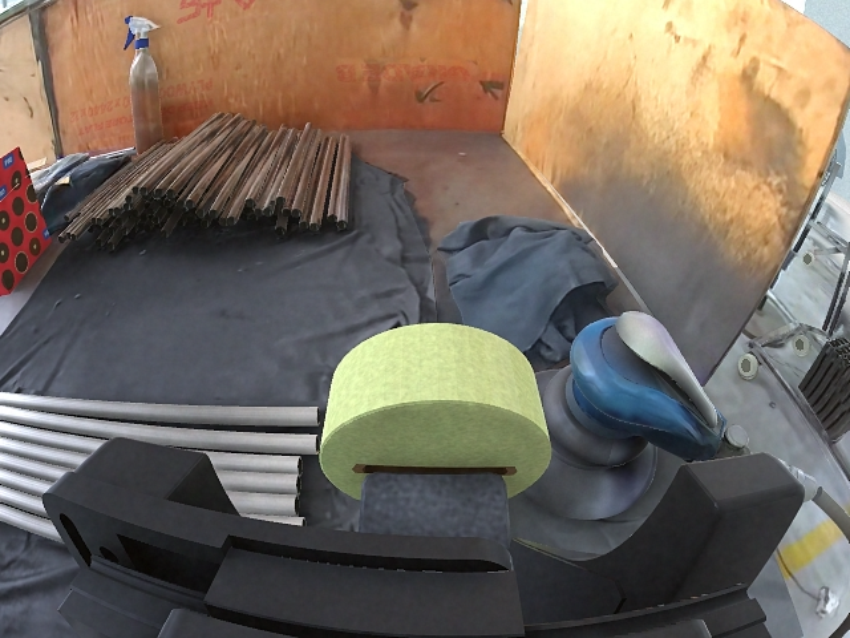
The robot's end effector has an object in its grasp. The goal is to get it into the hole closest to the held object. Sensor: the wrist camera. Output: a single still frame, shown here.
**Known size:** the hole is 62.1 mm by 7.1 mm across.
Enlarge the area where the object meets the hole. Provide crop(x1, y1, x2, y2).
crop(290, 340, 580, 630)
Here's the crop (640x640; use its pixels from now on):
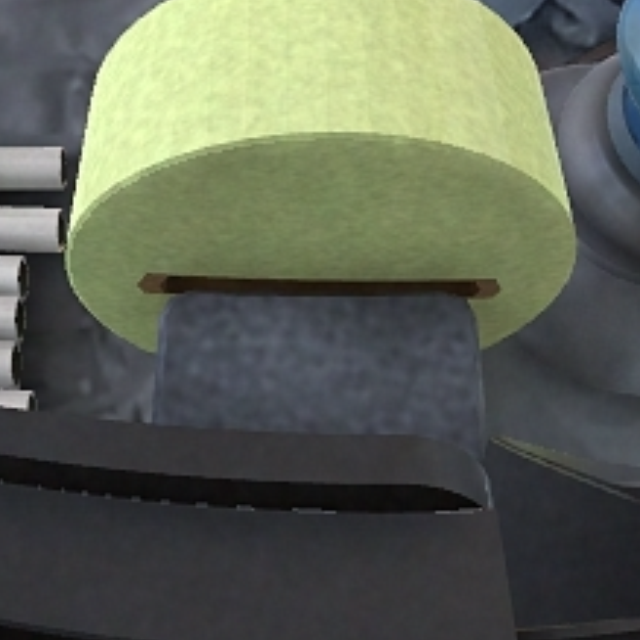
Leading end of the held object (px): x=318, y=292
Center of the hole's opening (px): x=322, y=289
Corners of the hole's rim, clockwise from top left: x=158, y=275, x=485, y=280, x=477, y=297, x=161, y=292
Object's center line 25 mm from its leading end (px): x=319, y=418
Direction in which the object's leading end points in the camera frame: [0.00, -0.74, 0.67]
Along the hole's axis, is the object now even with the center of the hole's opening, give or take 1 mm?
Yes
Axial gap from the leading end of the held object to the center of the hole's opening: 0.5 mm
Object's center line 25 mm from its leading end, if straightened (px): x=321, y=413
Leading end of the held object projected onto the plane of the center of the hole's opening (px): x=318, y=289
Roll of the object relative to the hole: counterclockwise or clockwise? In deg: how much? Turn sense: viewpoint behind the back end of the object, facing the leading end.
Counterclockwise, 3°
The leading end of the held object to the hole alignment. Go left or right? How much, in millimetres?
Right, 0.7 mm
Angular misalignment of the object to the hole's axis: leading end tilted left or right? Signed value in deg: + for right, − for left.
+1
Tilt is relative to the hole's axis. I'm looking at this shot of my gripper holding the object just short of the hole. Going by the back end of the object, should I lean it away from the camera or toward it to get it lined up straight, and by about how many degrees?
Toward the camera, 7°
